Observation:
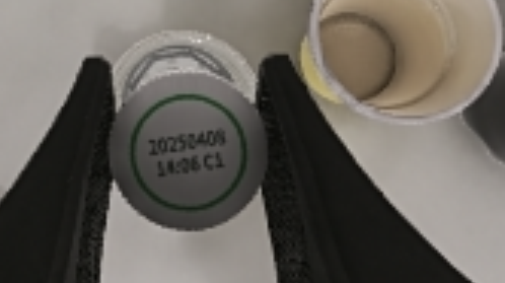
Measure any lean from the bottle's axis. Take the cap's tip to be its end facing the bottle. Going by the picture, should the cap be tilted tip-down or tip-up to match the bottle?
tip-down

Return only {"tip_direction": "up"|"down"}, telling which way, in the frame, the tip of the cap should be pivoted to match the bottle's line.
{"tip_direction": "down"}

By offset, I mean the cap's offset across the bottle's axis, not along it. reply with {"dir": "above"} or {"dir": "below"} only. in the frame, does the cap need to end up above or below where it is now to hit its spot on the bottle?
{"dir": "above"}

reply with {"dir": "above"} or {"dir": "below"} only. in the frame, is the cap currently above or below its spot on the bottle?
{"dir": "below"}

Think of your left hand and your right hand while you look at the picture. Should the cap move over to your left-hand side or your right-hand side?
It should move over to the left-hand side.
